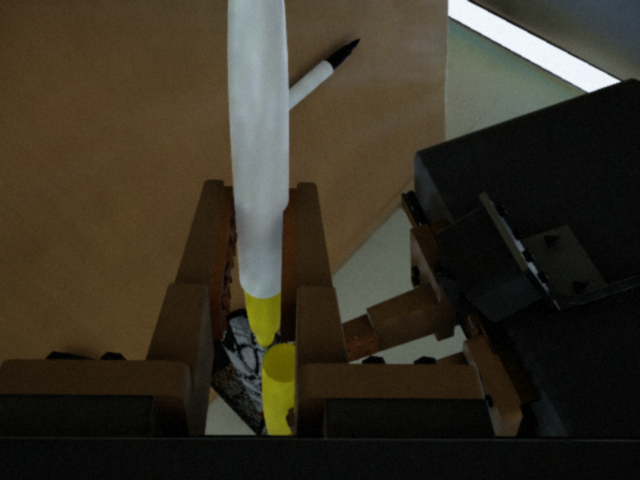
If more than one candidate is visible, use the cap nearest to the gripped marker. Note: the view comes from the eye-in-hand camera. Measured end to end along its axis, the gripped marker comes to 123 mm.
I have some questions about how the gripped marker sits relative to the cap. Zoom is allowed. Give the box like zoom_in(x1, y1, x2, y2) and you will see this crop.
zoom_in(210, 290, 330, 410)
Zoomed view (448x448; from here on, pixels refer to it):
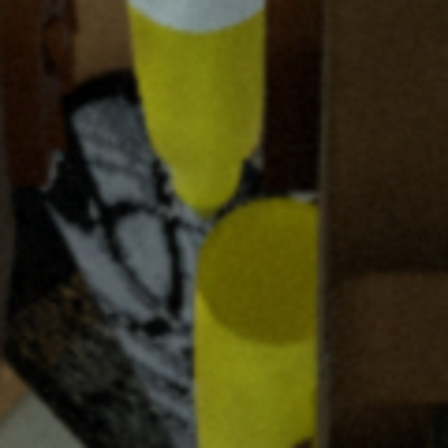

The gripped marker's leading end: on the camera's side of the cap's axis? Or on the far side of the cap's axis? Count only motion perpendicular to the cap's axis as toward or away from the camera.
Far side

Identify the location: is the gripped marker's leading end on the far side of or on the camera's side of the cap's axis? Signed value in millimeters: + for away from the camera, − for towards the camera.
3

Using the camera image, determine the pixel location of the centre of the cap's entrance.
x=278, y=270

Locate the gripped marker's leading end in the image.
x=206, y=215

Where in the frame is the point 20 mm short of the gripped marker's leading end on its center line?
x=203, y=84

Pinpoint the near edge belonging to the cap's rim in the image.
x=278, y=337

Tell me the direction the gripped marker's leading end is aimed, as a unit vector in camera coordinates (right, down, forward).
[-0.05, 0.61, 0.79]

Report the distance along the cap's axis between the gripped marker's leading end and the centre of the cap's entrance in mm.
4 mm

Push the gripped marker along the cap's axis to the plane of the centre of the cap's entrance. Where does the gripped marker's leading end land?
x=206, y=238

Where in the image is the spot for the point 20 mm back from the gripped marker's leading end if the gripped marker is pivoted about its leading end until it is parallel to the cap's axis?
x=205, y=83
